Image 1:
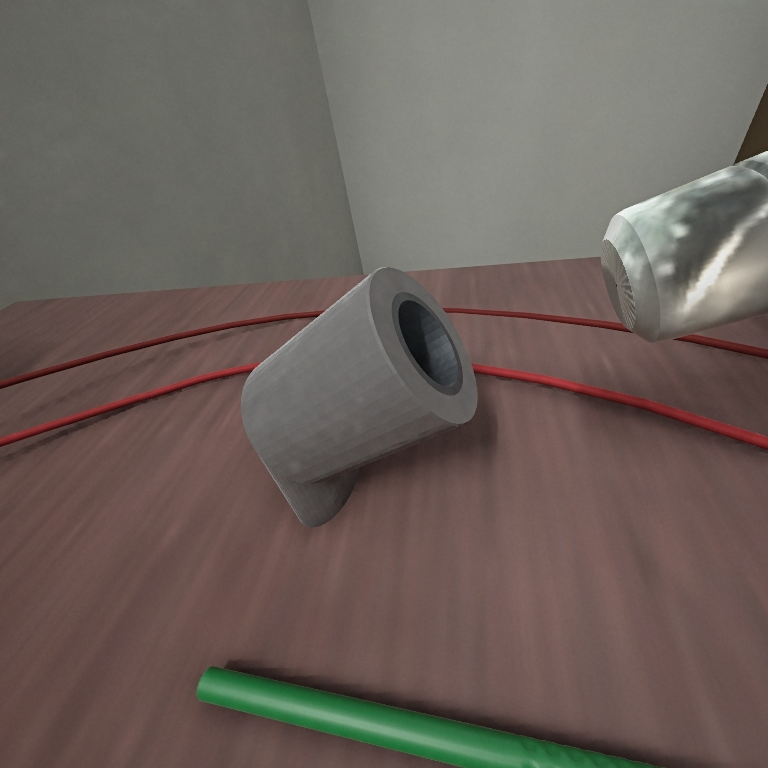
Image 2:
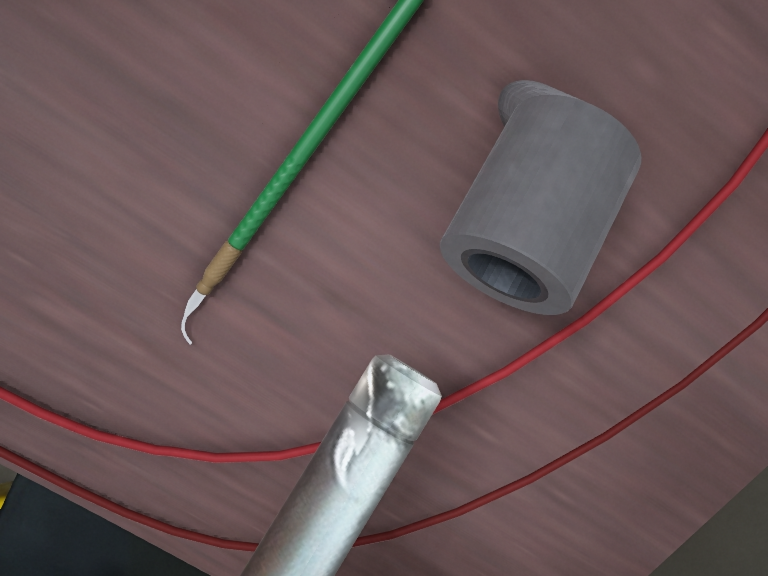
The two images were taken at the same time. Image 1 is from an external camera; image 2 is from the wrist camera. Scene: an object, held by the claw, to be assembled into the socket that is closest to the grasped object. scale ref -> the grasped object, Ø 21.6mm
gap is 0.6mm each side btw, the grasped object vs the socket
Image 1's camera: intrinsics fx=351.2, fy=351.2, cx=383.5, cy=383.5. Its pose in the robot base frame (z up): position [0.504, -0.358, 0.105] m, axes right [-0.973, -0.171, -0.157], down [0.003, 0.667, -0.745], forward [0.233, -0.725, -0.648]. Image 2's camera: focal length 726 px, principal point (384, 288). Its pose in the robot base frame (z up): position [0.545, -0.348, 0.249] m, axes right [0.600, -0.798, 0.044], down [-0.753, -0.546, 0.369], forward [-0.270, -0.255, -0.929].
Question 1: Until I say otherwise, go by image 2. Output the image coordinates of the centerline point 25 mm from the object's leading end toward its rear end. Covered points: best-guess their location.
(364, 447)
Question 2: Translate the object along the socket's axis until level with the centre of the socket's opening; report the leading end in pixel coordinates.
(472, 259)
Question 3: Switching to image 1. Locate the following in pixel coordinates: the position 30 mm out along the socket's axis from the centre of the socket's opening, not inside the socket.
(557, 267)
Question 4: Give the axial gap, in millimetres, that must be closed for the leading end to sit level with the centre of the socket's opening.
36.3 mm
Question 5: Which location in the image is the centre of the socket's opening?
(430, 342)
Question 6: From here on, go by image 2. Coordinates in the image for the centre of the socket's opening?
(503, 276)
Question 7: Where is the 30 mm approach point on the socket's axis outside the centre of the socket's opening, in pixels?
(456, 367)
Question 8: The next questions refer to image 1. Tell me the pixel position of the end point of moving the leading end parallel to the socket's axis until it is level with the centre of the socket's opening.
(435, 378)
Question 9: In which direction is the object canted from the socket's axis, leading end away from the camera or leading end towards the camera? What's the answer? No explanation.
Towards
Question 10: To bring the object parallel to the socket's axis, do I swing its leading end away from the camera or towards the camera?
Away
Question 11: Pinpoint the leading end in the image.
(616, 285)
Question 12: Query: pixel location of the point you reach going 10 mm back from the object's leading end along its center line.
(691, 260)
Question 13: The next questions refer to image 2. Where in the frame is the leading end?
(412, 368)
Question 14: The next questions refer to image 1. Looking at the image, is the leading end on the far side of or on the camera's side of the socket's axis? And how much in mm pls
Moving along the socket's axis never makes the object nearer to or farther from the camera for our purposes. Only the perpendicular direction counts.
6.7 mm to the camera's side
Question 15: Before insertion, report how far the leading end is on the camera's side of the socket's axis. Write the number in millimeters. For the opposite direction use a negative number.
6.7
